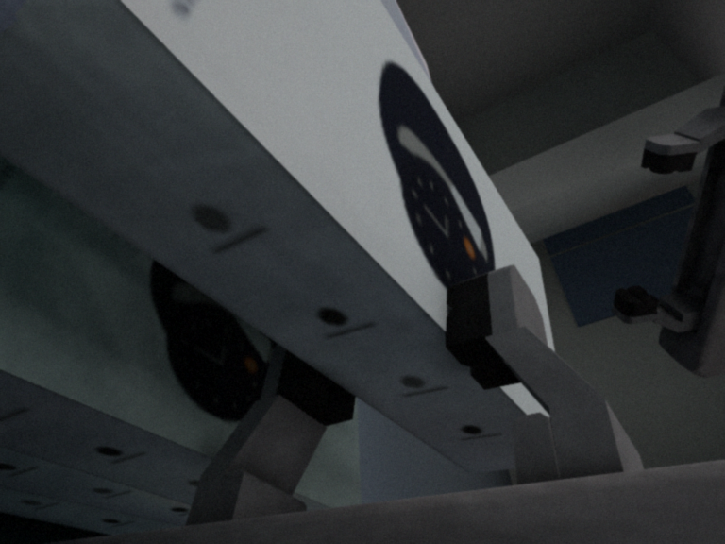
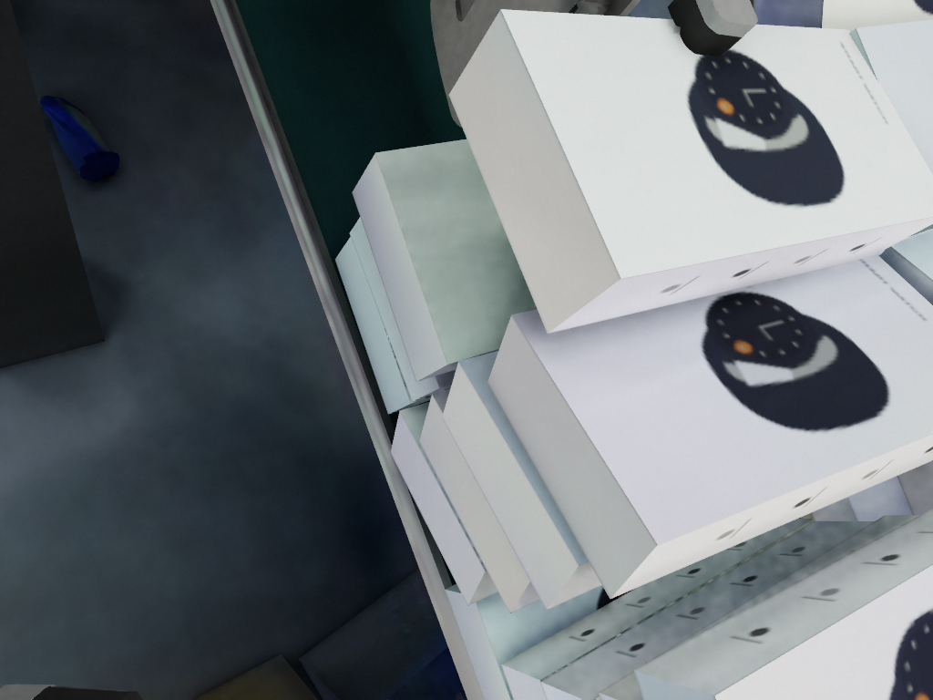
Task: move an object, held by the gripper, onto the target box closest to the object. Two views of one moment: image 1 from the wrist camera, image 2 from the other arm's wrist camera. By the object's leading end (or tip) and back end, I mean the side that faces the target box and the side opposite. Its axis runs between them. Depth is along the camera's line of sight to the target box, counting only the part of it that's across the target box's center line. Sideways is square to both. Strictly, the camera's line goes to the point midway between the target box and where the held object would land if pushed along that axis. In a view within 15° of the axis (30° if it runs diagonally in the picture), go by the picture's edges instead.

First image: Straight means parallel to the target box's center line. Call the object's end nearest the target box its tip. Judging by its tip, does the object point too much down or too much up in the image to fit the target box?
up

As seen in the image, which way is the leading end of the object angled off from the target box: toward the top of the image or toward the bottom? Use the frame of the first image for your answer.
top

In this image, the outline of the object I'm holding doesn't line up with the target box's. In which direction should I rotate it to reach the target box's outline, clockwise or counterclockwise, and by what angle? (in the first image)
Counterclockwise, 2.2°.

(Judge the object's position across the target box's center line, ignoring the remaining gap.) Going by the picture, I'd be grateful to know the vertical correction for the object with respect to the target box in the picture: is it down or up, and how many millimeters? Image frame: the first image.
Down, 10.6 mm

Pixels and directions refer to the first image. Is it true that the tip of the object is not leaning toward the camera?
Yes

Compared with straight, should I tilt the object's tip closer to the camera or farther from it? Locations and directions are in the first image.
Closer to the camera.
